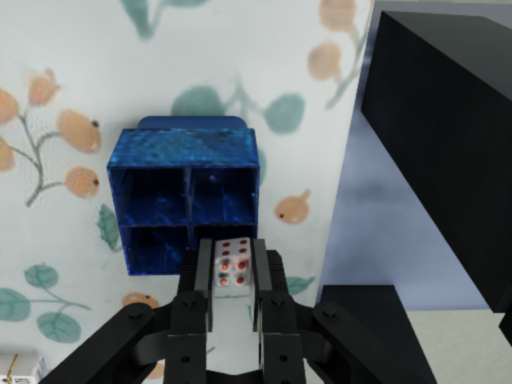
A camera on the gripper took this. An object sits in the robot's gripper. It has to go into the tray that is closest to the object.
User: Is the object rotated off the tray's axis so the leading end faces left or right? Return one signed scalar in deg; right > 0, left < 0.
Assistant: 0

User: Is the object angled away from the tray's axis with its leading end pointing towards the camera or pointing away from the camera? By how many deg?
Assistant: away, 9 degrees

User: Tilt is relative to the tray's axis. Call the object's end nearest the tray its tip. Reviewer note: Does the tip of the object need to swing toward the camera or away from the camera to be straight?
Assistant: The tip needs to swing 9° toward the camera.

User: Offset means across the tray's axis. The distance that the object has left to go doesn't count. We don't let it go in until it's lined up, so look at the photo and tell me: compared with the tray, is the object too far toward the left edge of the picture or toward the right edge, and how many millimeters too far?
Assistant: Toward the right edge, 4 mm

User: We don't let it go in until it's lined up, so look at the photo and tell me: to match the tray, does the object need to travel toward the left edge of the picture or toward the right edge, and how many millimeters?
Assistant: Toward the left edge, 4 mm

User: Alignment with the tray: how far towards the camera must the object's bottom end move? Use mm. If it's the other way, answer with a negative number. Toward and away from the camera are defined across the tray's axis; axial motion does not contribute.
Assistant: -1

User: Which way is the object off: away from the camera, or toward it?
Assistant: toward

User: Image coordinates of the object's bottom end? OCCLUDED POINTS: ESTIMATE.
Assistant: (232, 251)

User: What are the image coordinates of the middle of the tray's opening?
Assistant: (223, 250)

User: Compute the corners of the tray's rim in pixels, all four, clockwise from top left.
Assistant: (190, 226), (254, 225), (253, 271), (193, 273)

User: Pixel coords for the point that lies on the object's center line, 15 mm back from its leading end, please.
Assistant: (233, 270)

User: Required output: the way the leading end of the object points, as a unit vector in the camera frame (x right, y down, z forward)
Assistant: [-0.06, -0.42, 0.91]

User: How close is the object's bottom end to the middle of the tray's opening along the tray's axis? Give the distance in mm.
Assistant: 3 mm

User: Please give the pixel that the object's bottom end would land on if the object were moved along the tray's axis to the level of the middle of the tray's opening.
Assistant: (232, 248)

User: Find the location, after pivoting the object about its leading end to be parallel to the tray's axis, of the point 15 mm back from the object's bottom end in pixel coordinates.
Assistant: (233, 274)
